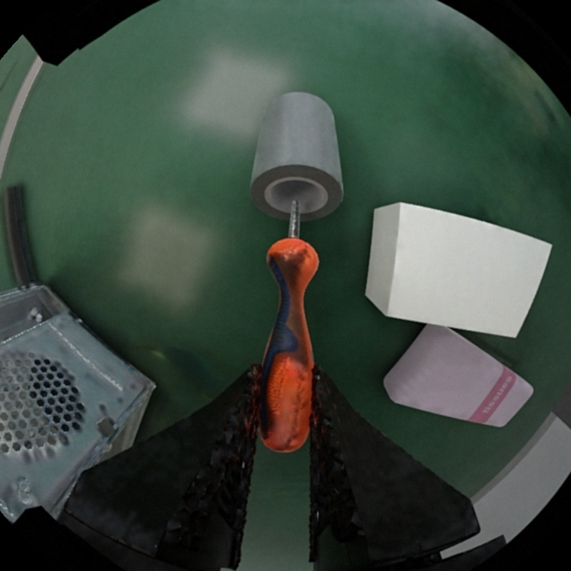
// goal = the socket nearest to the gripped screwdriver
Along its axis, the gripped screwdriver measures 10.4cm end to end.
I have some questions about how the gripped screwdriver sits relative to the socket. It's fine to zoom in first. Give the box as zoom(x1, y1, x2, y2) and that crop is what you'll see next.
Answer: zoom(170, 140, 430, 400)
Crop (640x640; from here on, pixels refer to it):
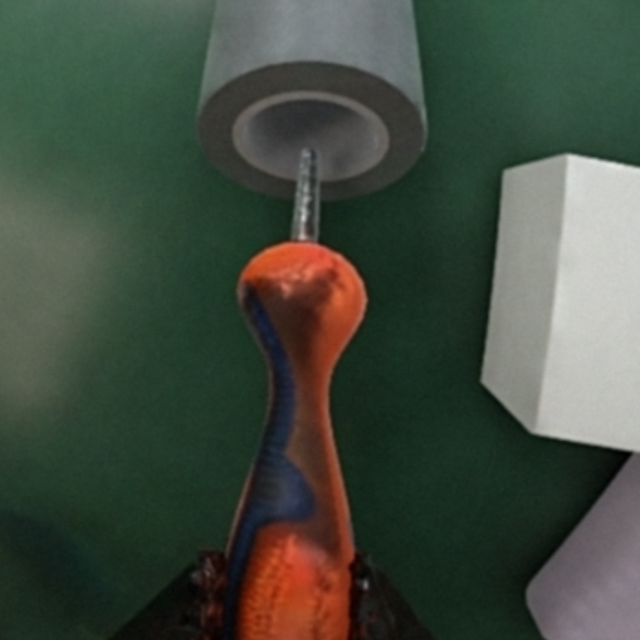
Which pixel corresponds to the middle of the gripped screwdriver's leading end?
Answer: (310, 151)
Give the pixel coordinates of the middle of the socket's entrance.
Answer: (310, 140)
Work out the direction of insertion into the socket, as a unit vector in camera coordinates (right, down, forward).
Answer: [0.05, -0.95, 0.31]
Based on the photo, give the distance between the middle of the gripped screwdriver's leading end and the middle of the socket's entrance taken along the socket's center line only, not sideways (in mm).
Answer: 0.3 mm
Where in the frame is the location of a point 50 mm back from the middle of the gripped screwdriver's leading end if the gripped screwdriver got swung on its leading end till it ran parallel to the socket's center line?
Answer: (299, 455)
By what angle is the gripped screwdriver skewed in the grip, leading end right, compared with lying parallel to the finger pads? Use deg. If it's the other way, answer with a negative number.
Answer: 0.7
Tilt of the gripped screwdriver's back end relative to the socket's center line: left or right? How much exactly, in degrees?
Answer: left, 0.7°
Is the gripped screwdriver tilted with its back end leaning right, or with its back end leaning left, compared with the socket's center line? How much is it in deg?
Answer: left, 0.7°
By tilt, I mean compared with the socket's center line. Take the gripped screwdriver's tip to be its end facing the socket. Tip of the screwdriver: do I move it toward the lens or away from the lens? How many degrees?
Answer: Away from the lens, 15.0°
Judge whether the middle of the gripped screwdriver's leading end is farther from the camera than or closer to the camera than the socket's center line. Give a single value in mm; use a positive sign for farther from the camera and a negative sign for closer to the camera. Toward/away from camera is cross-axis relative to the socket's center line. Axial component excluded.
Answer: 2.5
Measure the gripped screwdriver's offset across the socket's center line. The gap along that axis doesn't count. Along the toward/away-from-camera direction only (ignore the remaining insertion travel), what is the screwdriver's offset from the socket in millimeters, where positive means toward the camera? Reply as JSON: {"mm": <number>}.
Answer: {"mm": -2.5}
